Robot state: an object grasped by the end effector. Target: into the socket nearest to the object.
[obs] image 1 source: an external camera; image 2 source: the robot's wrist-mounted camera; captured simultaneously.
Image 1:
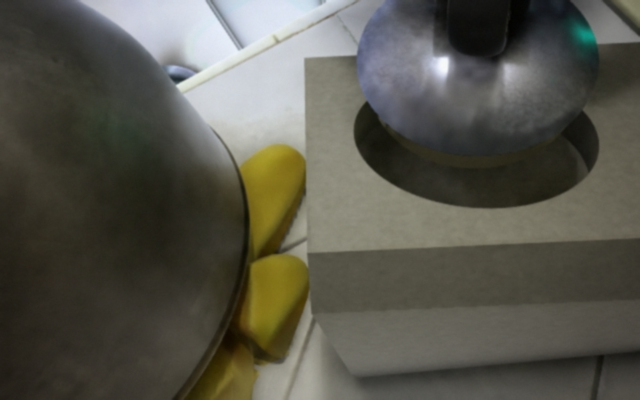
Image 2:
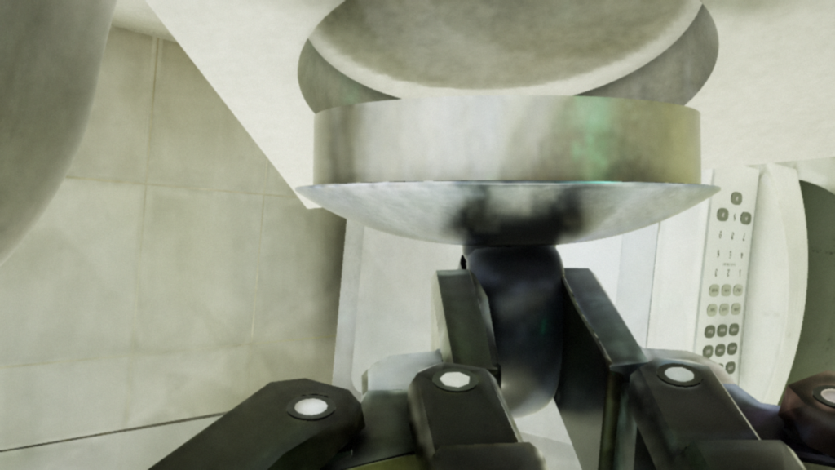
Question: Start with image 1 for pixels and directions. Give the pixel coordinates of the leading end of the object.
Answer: (472, 79)

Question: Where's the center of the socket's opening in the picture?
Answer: (473, 129)

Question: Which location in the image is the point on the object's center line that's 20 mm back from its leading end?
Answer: (476, 39)

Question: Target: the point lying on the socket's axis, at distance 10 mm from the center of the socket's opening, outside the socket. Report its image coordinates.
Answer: (476, 104)

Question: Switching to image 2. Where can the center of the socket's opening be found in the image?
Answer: (505, 79)

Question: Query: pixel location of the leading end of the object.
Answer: (503, 119)

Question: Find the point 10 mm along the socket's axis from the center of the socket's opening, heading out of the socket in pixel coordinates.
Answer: (508, 125)

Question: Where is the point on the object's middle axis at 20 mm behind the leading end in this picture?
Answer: (503, 231)

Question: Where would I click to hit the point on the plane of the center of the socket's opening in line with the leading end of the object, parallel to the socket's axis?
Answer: (499, 53)

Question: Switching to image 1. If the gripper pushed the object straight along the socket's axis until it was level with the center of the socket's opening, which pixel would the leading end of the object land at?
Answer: (468, 114)

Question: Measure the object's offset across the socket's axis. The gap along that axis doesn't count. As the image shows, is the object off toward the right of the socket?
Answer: No

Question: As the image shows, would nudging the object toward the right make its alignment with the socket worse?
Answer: No

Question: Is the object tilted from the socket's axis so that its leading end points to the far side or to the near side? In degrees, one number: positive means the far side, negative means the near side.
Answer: 22

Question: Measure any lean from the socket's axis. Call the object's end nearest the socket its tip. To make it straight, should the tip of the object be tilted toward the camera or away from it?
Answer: The tip should be tilted 22° toward the camera.

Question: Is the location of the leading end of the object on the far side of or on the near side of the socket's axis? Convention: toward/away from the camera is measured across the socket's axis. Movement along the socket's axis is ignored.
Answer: far side

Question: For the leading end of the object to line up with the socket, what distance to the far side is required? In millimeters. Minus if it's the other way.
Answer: -9.1
